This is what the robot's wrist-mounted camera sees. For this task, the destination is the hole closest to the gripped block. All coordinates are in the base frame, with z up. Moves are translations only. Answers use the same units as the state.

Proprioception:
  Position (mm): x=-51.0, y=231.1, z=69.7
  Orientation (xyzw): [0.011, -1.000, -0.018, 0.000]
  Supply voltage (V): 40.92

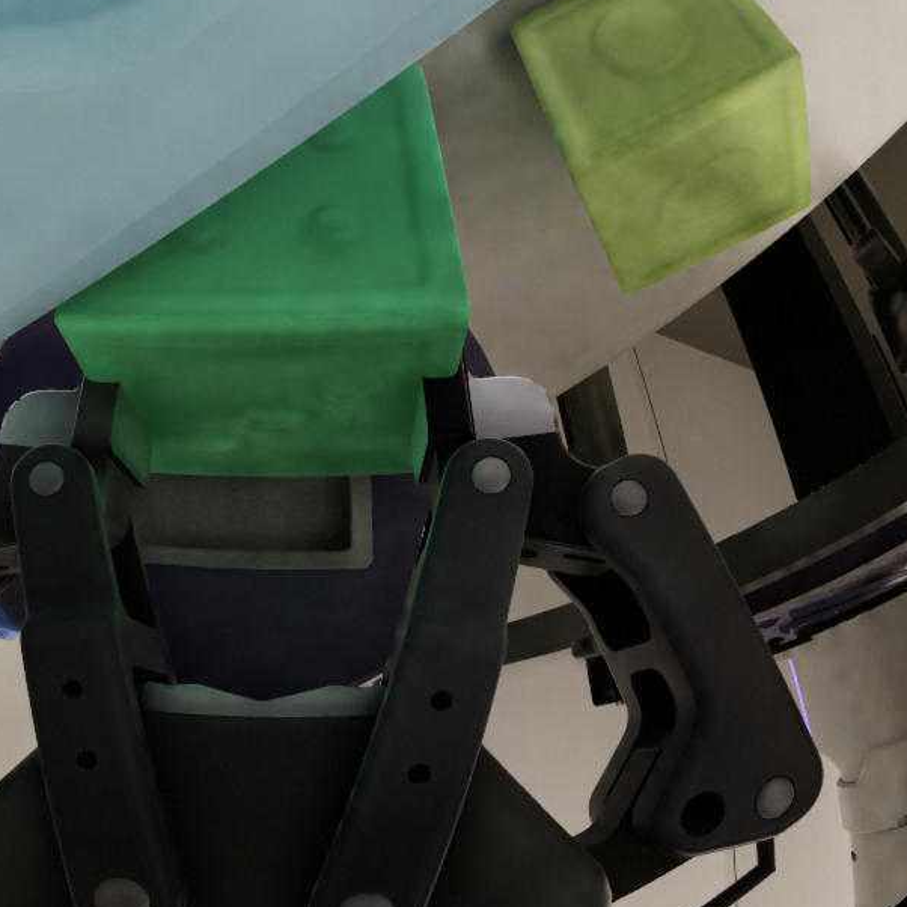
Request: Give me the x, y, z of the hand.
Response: x=-51.0, y=231.1, z=69.7
